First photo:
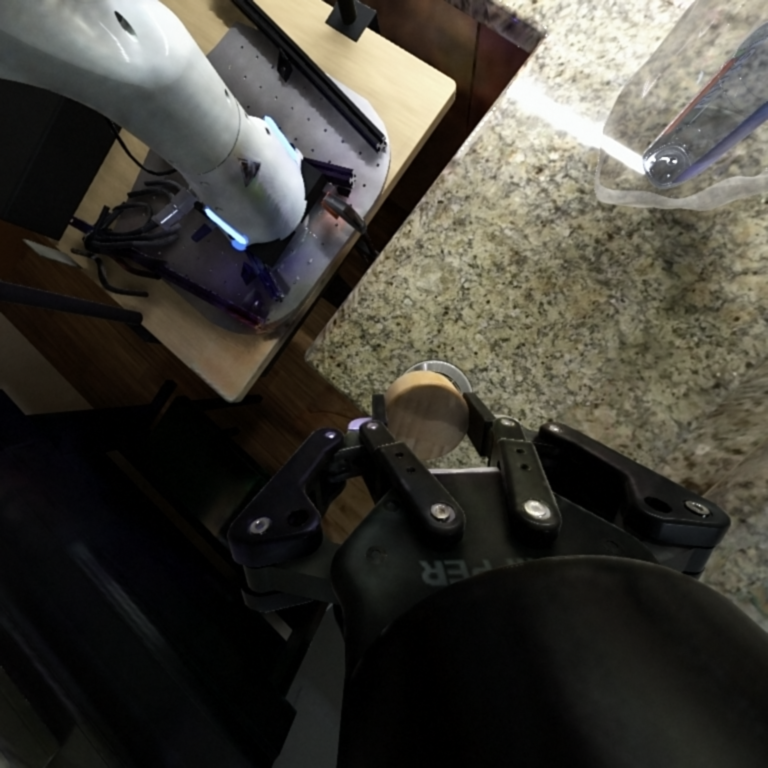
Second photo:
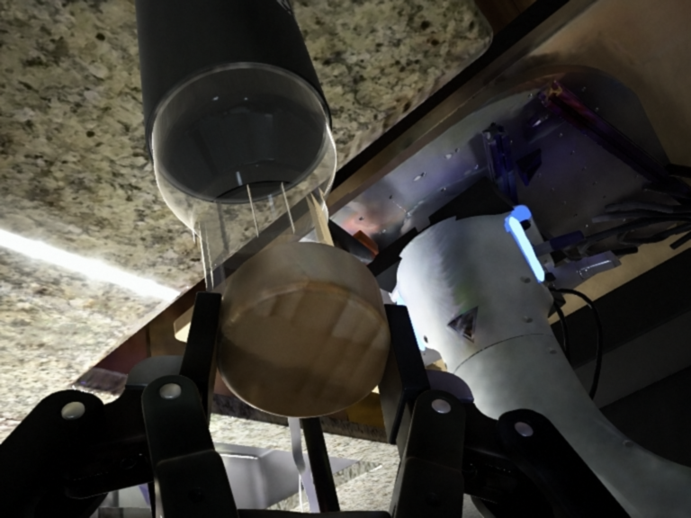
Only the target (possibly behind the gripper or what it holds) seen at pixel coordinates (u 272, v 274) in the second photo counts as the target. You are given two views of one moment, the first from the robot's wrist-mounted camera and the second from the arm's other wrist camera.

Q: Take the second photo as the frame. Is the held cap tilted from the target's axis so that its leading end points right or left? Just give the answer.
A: right

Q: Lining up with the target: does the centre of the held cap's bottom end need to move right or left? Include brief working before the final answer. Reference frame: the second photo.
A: Leading end at (303, 308), target at (272, 274)
Gap along the axis ≈ 15.3 mm
Pushed straight on, it lands at (293, 269)
Its miss has a component of 21.2 px right
Scale that way ≈ 3.09 px/mm
Offset = 21.2 / 3.09 = 6.9 mm
=> left

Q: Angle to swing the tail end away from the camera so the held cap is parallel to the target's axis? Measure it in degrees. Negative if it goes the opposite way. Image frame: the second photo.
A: 22
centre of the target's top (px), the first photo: (431, 403)
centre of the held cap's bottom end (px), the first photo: (420, 407)
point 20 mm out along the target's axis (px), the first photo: (430, 405)
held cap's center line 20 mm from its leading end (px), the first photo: (426, 421)
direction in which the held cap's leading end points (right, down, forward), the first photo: [-0.04, -0.33, 0.94]
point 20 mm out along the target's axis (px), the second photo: (284, 326)
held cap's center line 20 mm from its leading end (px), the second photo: (304, 351)
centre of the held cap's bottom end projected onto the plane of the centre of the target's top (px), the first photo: (421, 405)

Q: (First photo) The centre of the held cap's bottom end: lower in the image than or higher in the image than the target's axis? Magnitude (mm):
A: lower, 1.3 mm

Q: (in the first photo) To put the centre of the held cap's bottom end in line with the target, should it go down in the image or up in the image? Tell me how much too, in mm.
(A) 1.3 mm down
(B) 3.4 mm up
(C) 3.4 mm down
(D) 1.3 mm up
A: D

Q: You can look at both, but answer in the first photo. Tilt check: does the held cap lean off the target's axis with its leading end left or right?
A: left
